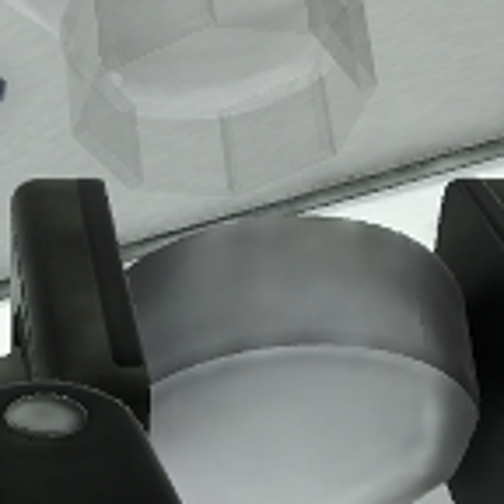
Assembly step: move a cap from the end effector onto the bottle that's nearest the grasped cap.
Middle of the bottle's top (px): (222,111)
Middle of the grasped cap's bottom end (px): (269,322)
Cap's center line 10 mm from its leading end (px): (282,430)
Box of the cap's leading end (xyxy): [82, 207, 462, 420]
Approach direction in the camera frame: [-0.03, -0.89, 0.46]
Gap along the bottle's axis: 16.6 mm
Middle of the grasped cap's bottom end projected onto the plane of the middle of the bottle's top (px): (247,151)

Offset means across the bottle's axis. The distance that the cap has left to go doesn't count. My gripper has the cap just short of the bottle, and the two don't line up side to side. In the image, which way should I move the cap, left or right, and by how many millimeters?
Left, 1.5 mm

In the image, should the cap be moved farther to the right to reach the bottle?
No

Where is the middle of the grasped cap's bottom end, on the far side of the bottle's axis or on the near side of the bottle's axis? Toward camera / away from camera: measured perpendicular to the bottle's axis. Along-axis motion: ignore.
Far side

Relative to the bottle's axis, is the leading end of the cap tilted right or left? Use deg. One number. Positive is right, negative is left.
1

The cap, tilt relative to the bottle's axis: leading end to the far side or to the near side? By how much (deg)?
Far side, 2 deg

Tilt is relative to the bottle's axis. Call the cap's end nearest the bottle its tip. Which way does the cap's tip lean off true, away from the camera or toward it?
Away
